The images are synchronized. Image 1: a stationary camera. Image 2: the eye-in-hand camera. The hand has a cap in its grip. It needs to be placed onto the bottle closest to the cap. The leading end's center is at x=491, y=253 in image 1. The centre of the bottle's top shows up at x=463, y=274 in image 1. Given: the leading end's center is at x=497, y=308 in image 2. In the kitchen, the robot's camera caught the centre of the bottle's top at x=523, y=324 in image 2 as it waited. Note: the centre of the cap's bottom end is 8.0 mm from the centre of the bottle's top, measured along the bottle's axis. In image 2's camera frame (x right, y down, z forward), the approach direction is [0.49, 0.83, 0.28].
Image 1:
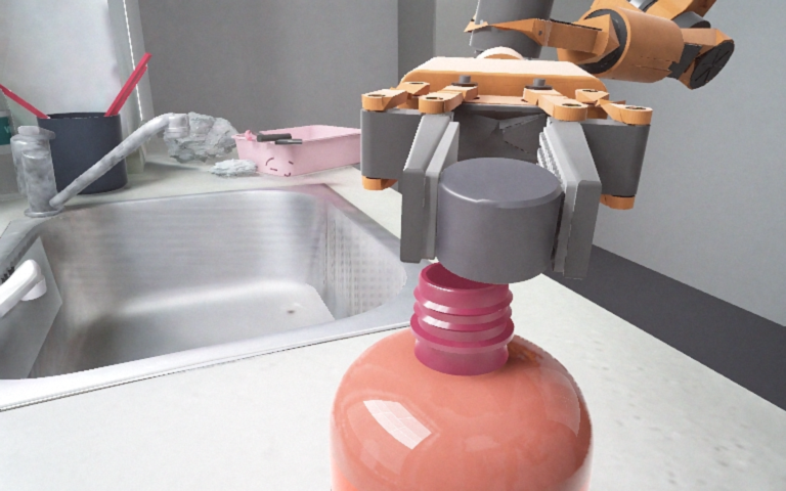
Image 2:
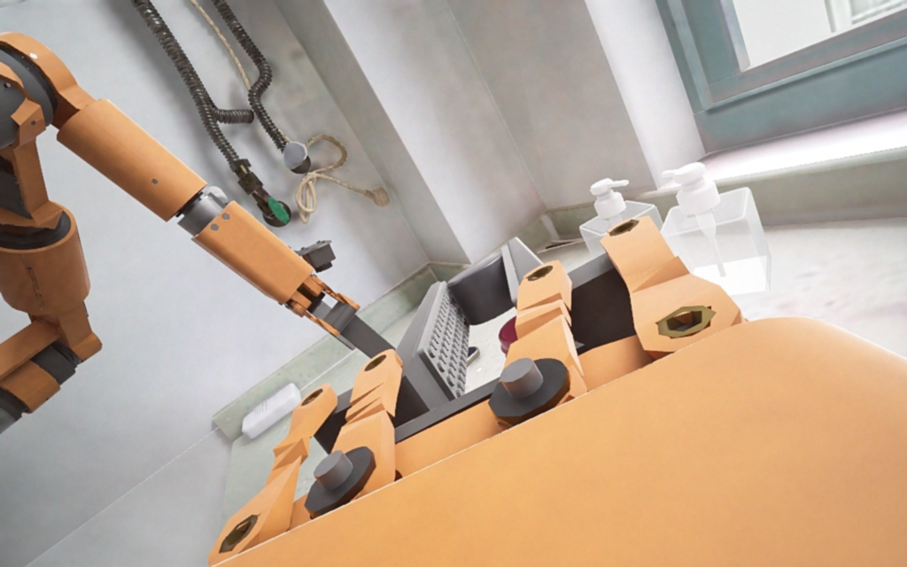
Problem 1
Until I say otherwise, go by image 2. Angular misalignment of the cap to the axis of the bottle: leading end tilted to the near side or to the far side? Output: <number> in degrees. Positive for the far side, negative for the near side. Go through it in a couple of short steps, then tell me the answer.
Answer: Leading end at x=497, y=308
10 mm back along its center line: x=485, y=286
If it were straight, that would be at x=485, y=287
The difference has a component of 1.5 px to the far side
At about 0.85 px/mm, that's 1.5 / 0.85 = 1.8 mm
Its rear end leans asin(1.8 / 10) = 10° that way, so its leading end points to the near side
Answer: -10

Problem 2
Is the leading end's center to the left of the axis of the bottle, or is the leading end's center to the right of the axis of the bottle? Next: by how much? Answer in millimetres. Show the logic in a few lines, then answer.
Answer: Leading end at x=497, y=308, bottle at x=523, y=324
Gap along the axis ≈ 8.0 mm
Pushed straight on, it lands at x=506, y=324
Its miss has a component of 14.4 px left
Scale that way ≈ 2.58 px/mm
Offset = 14.4 / 2.58 = 5.6 mm
Answer: left, 5.6 mm

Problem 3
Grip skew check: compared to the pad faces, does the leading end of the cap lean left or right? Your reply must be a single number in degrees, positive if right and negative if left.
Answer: 0

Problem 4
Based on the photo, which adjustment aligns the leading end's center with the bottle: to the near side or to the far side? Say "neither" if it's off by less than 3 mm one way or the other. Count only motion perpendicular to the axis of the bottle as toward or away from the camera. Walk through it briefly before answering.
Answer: Image 2: leading end at x=497, y=308, bottle at x=523, y=324
Image 1: leading end at x=491, y=253, bottle at x=463, y=274
Let g be the gap along the axis, d the offset away from image 2's camera, and s the offset to the right in image 2
s ≈ -5.6 mm
In image 2 it looks 10.1 mm out along the axis: 0.9 g + 0.44 d + 0.01 s = 10.1
In image 1 it looks 5.1 mm out along the axis: 0.93 g - 0.37 d - 0.03 s = 5.1
Solving: g = 8.0 mm, d = 6.7 mm
Answer: near side

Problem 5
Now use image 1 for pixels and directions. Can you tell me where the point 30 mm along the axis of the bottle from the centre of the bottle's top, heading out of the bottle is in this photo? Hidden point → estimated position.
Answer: x=468, y=151

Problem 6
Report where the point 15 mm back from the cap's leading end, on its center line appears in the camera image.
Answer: x=497, y=192

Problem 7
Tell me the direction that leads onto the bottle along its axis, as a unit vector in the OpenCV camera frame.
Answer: [0.01, 0.95, 0.32]

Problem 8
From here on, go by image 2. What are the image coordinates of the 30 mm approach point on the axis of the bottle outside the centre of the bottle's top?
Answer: x=486, y=257

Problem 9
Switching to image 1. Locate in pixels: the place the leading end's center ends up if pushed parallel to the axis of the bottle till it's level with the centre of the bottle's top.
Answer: x=489, y=285
